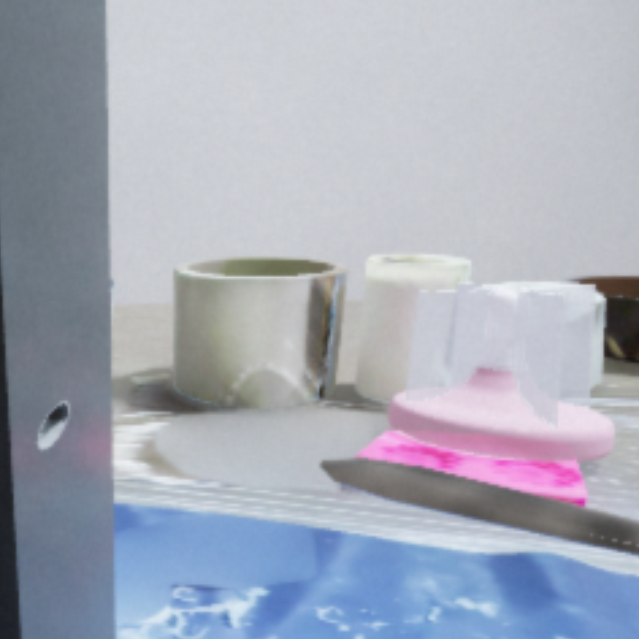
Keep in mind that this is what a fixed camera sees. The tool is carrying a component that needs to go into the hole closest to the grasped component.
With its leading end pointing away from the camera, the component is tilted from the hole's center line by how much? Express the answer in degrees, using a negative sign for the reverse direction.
25

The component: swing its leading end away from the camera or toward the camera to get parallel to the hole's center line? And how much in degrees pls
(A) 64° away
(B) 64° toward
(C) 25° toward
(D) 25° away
C

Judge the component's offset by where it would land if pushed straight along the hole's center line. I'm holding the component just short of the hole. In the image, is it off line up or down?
down

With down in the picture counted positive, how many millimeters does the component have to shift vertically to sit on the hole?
-2.1 mm

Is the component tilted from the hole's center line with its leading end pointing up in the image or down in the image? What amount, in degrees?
up, 8°

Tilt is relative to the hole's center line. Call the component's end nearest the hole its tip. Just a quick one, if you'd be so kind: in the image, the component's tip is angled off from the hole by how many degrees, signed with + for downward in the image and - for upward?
-8°

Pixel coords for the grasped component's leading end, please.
[322, 463]

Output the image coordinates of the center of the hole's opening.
[54, 424]

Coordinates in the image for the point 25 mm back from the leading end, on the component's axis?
[592, 526]

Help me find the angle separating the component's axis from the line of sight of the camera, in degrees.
67°

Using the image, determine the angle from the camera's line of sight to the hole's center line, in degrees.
73°

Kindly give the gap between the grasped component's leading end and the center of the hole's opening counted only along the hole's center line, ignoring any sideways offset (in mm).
30.2 mm

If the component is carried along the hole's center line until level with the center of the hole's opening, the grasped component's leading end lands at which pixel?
[54, 442]
